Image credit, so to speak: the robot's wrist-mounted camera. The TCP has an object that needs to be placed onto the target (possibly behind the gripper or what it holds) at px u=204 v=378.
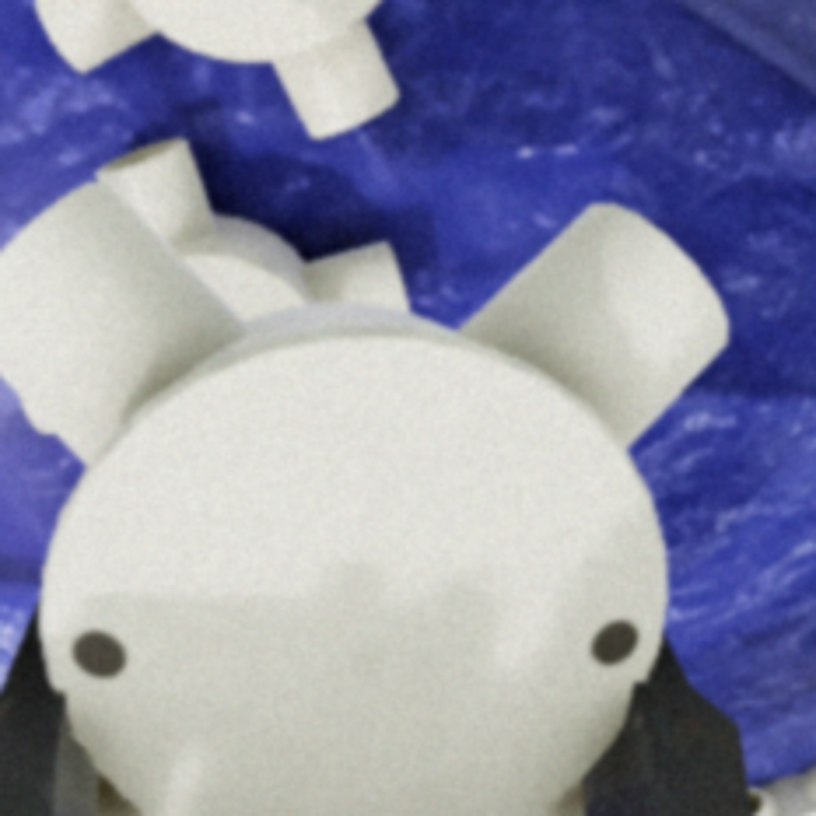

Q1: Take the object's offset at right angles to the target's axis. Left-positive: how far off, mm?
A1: -24 mm
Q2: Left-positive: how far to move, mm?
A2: 24 mm
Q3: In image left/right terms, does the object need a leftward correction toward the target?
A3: Yes
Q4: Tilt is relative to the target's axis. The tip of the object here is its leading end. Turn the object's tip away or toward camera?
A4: toward
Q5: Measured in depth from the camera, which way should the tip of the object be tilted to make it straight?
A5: Toward the camera
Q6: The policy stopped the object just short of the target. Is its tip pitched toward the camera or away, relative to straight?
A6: Its tip is pitched away from the camera.
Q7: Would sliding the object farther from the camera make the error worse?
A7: No
